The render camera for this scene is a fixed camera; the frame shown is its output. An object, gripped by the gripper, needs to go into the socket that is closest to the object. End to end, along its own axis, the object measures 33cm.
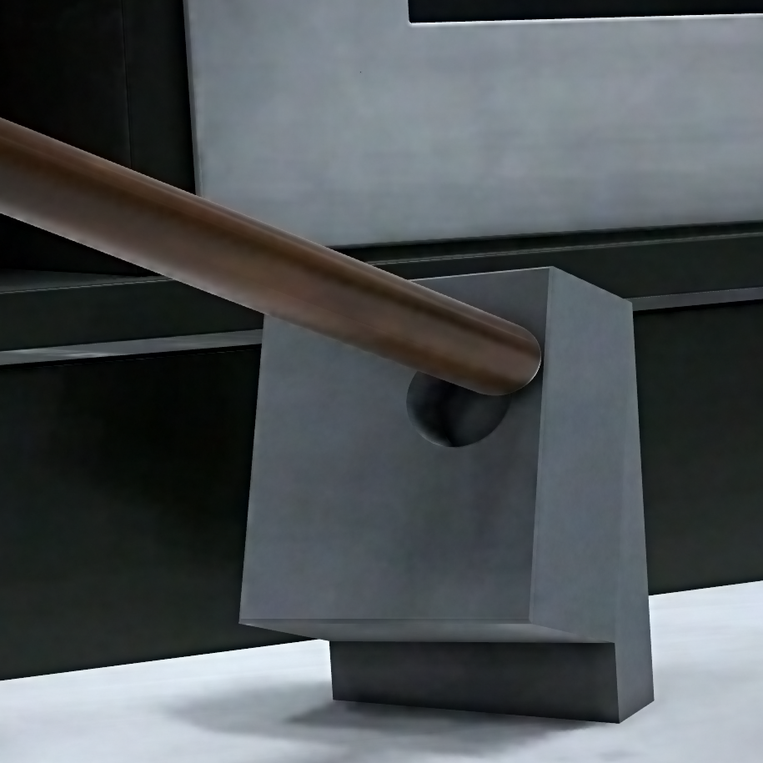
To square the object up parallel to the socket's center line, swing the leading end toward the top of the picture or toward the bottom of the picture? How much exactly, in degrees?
0°
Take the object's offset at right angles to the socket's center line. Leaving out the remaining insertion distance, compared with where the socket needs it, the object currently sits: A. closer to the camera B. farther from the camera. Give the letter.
A
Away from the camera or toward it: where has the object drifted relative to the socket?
Toward it
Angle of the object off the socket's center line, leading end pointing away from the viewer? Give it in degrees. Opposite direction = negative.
1
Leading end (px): [505, 361]
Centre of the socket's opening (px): [457, 397]
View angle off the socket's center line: 35°
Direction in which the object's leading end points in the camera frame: [0.55, 0.20, 0.81]
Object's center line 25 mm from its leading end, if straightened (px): [423, 329]
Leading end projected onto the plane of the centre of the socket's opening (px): [509, 363]
